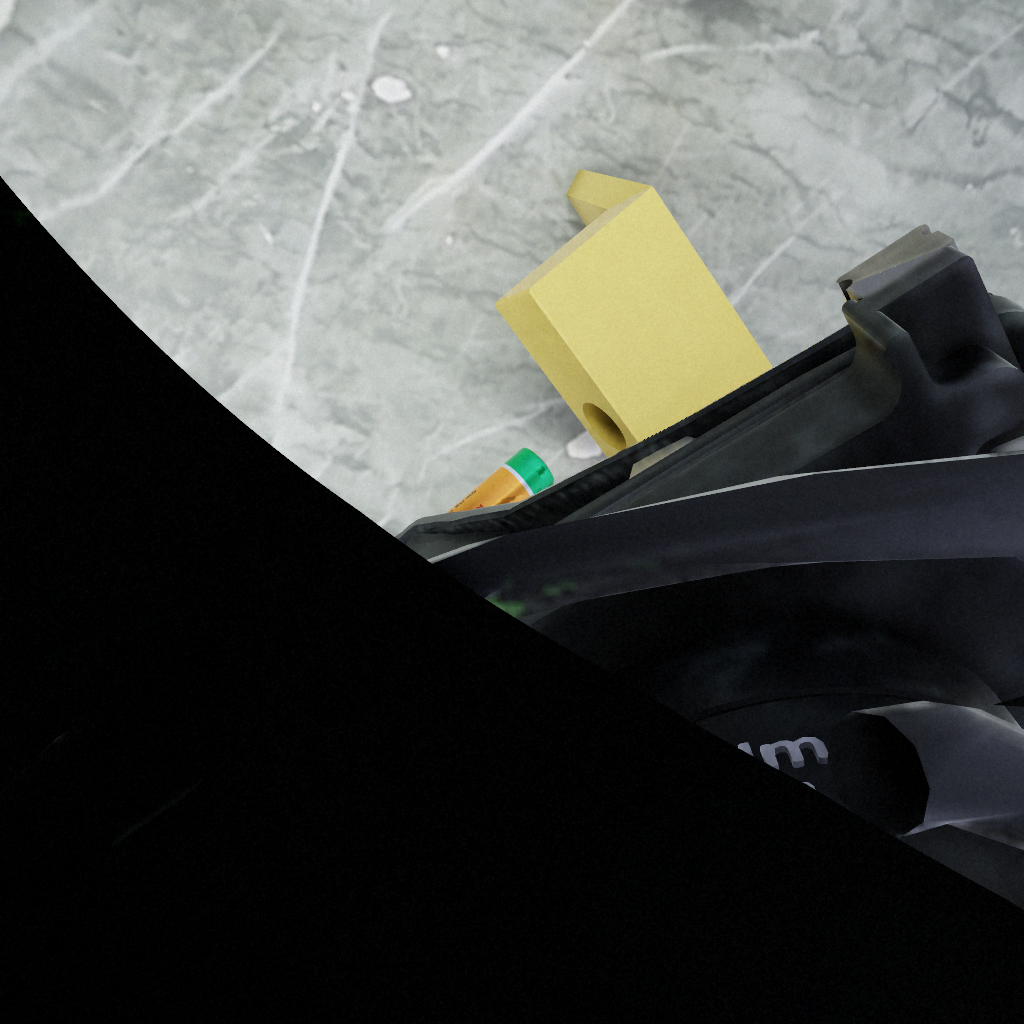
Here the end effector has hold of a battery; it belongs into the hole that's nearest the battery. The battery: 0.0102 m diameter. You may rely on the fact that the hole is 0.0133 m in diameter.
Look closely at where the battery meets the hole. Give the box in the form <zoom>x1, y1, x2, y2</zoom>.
<zoom>470, 340, 680, 550</zoom>
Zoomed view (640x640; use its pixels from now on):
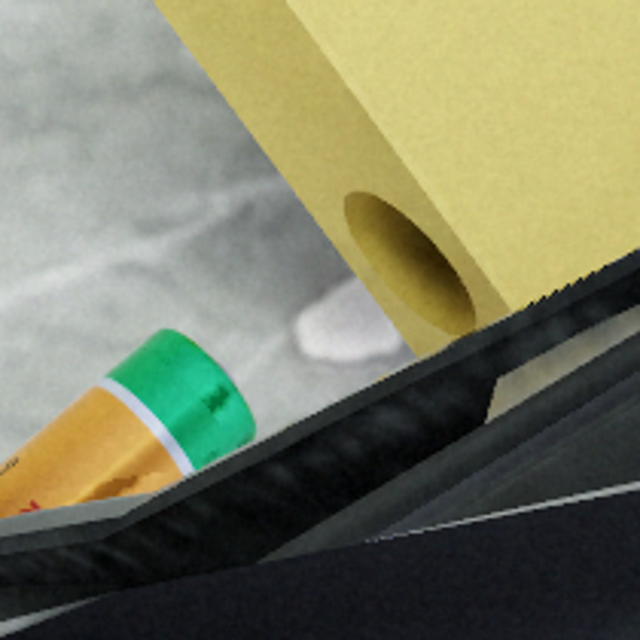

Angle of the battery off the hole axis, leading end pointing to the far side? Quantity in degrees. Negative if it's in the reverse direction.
0

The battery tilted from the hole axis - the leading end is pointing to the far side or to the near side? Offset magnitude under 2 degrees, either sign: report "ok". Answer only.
ok

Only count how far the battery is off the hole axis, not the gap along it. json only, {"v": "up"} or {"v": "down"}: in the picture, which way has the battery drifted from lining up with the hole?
{"v": "up"}

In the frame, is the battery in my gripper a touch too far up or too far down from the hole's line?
up

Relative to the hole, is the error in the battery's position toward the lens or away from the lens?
Toward the lens

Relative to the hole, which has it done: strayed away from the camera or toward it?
toward
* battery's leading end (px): (222, 371)
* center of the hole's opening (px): (409, 264)
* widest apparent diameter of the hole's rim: 187 px
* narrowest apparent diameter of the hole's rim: 63 px
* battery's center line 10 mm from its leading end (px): (114, 464)
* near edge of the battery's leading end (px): (236, 357)
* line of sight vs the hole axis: 71 degrees
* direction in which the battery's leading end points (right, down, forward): [0.74, -0.64, 0.20]
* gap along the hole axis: 16 mm
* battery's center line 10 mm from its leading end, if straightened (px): (116, 465)
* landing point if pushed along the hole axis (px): (391, 221)
